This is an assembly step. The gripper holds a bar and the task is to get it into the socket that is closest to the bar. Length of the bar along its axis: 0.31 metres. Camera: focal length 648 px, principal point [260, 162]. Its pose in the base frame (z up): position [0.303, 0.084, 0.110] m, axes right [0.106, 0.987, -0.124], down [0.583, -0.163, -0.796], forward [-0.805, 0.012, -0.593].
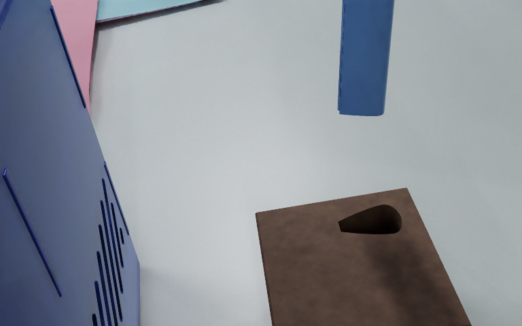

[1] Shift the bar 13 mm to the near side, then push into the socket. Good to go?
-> No. Tilt the bar's top 5 deg left and 4 deg to the near side, pivoting on its lower end. Then make that move, and slide it straight in.
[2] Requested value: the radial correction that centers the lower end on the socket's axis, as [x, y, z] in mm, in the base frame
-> [12.8, -1.4, 0.0]
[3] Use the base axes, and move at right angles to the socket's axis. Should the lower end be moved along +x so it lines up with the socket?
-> yes
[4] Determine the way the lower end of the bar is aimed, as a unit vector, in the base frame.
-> [0.05, -0.11, -0.99]
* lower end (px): [361, 110]
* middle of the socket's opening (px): [370, 221]
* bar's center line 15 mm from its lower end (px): [364, 60]
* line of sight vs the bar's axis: 62 deg
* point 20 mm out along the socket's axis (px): [368, 166]
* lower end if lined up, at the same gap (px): [367, 136]
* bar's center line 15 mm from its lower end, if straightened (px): [359, 62]
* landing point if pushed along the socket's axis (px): [364, 193]
